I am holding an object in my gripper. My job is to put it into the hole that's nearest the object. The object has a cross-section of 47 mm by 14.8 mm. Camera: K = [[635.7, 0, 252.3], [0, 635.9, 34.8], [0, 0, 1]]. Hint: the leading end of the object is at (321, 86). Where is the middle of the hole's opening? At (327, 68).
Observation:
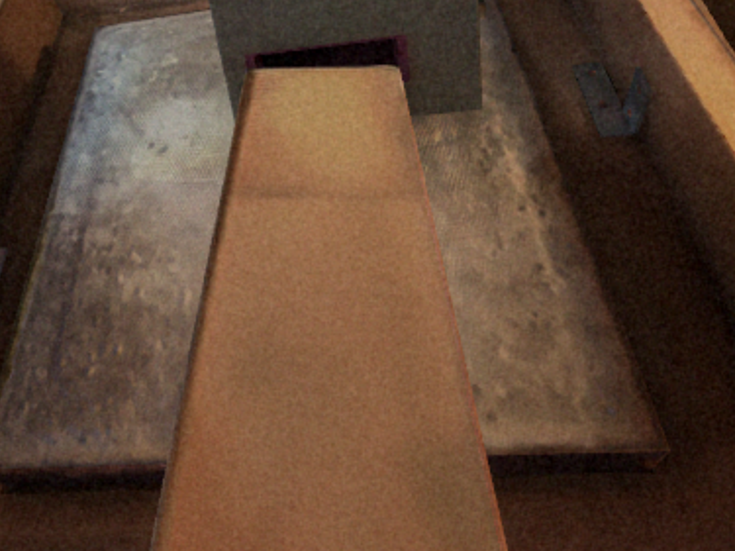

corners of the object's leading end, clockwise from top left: (245, 66), (398, 63), (397, 105), (248, 107)
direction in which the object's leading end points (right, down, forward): [0.08, -0.41, 0.91]
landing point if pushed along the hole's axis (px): (320, 64)
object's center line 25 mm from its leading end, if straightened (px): (323, 129)
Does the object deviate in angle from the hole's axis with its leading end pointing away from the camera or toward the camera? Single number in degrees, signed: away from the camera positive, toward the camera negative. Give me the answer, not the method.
-1
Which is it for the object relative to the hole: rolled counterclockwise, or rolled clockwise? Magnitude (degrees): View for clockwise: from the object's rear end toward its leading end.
clockwise, 6 degrees
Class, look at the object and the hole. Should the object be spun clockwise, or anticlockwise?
anticlockwise
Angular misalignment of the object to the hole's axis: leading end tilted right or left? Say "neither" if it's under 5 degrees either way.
neither
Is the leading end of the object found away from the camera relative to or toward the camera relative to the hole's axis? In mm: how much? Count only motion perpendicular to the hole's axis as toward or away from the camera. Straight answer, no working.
toward, 2 mm
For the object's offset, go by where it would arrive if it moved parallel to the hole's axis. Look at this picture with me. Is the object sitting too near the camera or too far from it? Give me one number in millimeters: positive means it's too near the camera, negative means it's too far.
+2 mm
